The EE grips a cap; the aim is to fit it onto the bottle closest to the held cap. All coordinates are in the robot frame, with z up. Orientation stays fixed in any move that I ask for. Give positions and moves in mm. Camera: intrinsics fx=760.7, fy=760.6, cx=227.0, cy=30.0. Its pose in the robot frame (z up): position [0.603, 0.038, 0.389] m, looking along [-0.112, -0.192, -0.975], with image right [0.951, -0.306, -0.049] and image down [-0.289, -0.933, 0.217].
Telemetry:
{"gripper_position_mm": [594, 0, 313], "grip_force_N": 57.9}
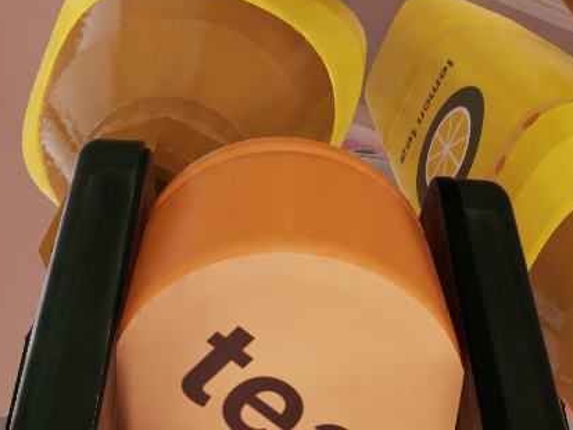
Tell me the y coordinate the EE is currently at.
0 mm
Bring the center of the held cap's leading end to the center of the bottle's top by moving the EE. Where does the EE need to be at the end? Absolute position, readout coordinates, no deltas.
[577, 0, 304]
